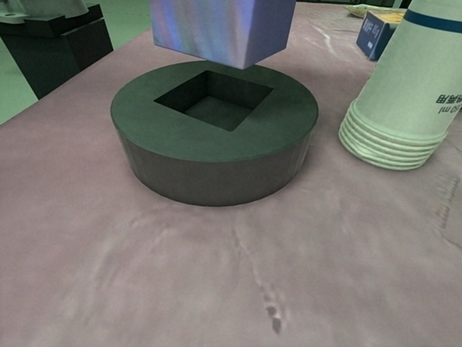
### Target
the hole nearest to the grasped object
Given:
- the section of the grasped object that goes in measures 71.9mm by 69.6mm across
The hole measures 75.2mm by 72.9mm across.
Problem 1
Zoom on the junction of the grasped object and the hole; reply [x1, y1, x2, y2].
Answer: [120, 0, 390, 270]
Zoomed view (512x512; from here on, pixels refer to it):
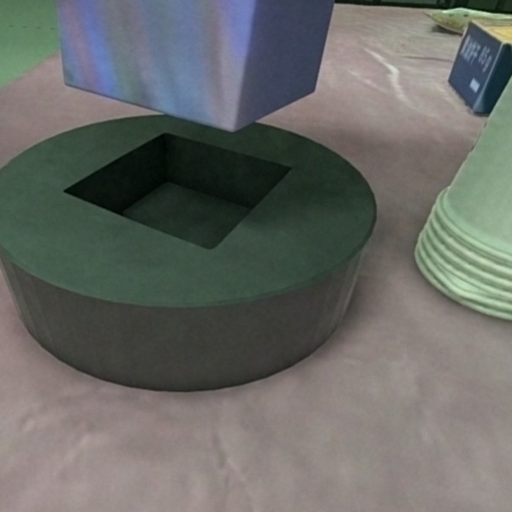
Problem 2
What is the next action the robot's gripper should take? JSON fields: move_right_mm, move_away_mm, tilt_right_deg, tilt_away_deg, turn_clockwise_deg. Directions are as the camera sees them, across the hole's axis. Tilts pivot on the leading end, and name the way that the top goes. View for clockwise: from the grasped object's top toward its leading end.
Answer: {"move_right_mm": -5.8, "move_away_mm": 0.1, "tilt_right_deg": -3, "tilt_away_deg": -4, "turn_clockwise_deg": 0}
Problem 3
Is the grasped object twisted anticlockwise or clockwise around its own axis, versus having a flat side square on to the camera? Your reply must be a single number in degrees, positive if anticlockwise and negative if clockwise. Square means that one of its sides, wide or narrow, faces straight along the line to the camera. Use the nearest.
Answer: -31
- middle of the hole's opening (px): [183, 179]
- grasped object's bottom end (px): [198, 90]
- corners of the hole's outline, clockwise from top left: [54, 191], [165, 132], [298, 169], [211, 250]
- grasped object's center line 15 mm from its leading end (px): [201, 41]
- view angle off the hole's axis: 64°
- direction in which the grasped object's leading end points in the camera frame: [-0.09, 0.76, 0.65]
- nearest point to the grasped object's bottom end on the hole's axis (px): [182, 89]
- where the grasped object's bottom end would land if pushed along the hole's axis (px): [197, 180]
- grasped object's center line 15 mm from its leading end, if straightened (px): [198, 41]
